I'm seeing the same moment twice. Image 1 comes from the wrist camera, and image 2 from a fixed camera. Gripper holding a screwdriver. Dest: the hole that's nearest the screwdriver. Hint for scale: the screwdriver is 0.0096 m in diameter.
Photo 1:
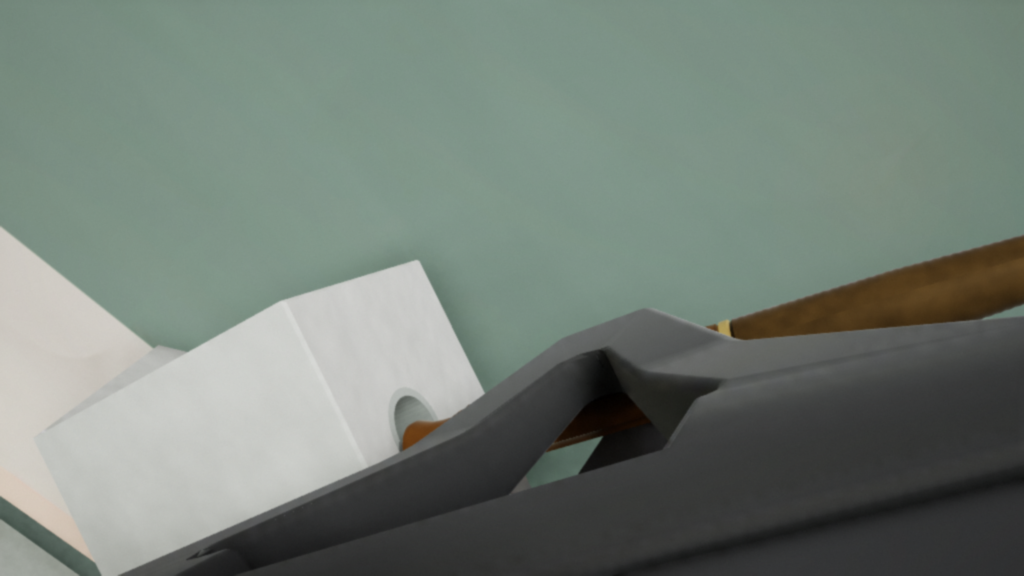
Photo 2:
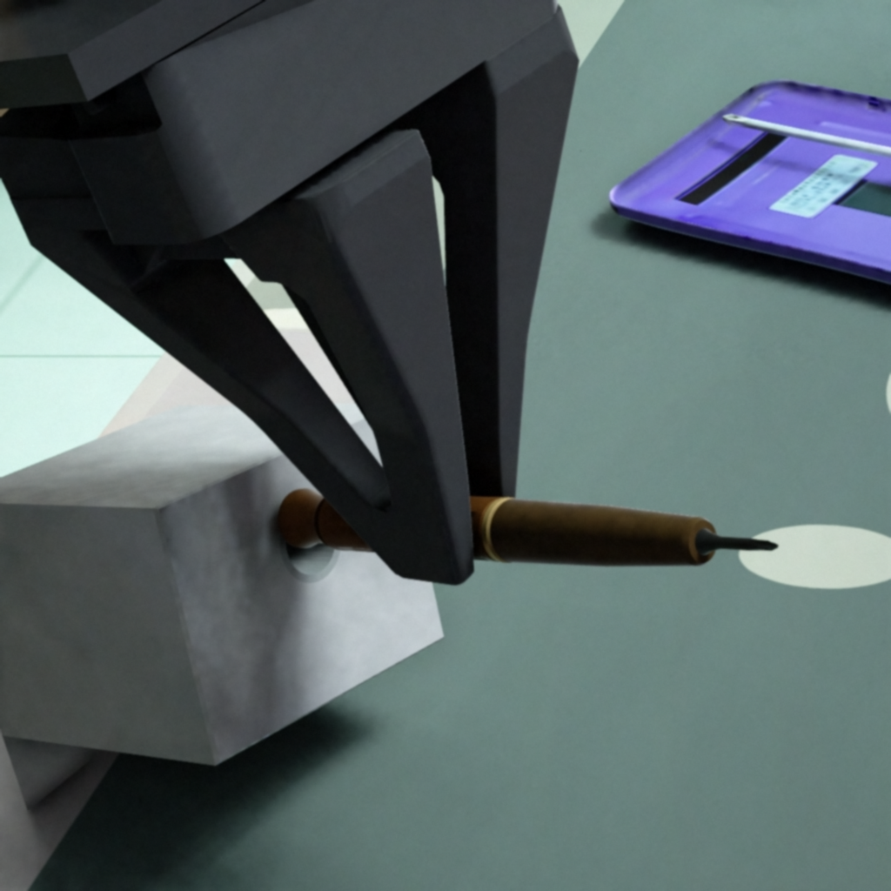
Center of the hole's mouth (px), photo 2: [311, 539]
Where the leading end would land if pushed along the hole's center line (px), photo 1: [411, 457]
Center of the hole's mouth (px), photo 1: [417, 429]
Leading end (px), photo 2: [299, 517]
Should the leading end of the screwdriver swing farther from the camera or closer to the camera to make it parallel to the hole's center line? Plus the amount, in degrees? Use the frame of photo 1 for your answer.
0°
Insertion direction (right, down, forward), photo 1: [-0.84, 0.41, 0.36]
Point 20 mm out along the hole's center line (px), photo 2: [400, 543]
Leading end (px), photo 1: [419, 454]
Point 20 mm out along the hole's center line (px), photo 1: [527, 382]
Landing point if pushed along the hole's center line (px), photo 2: [293, 517]
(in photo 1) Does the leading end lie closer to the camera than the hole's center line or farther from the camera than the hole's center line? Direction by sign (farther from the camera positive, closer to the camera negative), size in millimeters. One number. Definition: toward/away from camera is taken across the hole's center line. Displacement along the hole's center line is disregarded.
-4
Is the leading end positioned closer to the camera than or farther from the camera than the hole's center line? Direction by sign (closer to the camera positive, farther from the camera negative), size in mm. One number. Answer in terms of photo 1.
4
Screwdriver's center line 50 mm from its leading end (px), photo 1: [753, 351]
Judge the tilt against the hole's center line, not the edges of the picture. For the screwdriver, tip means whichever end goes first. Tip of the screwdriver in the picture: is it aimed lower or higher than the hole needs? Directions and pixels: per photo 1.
higher
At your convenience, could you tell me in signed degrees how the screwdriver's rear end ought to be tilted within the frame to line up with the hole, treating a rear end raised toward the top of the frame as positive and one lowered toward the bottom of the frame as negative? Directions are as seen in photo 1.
+5°
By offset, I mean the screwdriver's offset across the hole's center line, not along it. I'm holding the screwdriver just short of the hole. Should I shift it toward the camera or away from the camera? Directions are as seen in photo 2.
I should shift it away from the camera.
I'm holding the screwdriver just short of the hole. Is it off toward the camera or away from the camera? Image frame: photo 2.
It's off toward the camera.
